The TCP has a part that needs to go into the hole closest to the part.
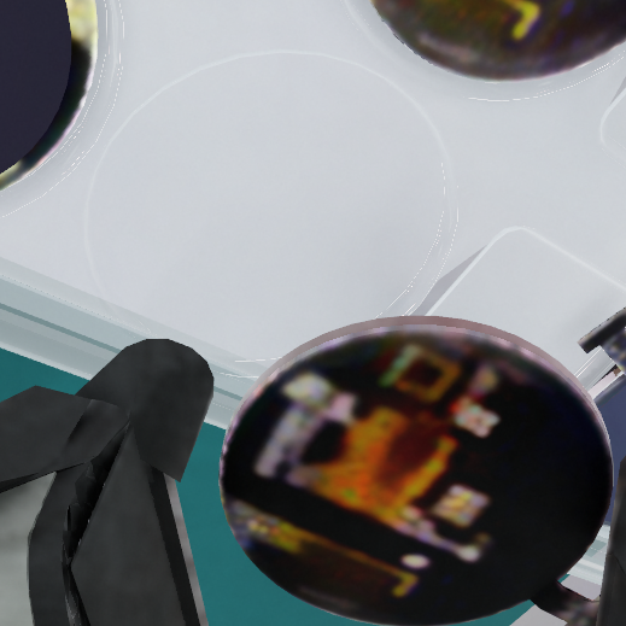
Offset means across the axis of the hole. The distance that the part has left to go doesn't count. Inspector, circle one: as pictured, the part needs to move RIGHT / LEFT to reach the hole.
Left

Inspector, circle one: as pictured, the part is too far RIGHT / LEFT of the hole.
Right

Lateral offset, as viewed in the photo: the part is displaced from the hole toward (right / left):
Right

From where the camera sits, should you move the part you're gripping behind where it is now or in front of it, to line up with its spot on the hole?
In front

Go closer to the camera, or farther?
Closer.

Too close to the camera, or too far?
Too far.

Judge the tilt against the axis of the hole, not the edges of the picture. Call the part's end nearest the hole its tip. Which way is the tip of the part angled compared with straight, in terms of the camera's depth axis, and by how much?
Away from the camera, 10.9°

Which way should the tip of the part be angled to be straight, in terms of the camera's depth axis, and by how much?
Toward the camera, 10.9°

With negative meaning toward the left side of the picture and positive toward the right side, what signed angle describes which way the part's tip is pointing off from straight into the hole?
+13.0°
